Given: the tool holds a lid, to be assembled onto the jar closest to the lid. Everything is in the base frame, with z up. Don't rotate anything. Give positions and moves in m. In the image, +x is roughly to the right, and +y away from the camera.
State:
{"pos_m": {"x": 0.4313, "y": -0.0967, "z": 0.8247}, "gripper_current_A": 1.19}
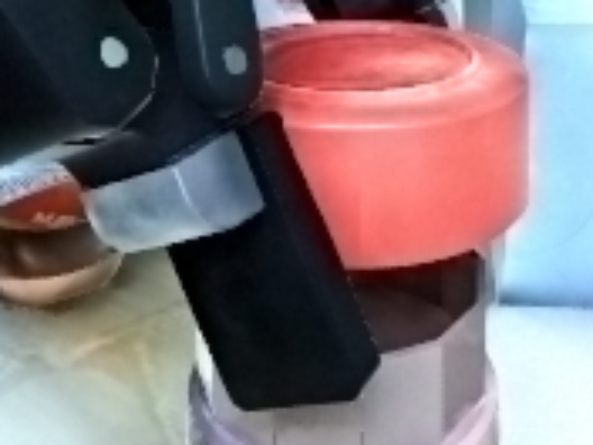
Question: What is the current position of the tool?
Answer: {"x": 0.4313, "y": -0.0967, "z": 0.8247}
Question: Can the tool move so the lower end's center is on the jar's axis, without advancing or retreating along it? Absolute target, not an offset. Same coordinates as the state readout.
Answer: {"x": 0.4289, "y": -0.0961, "z": 0.8247}
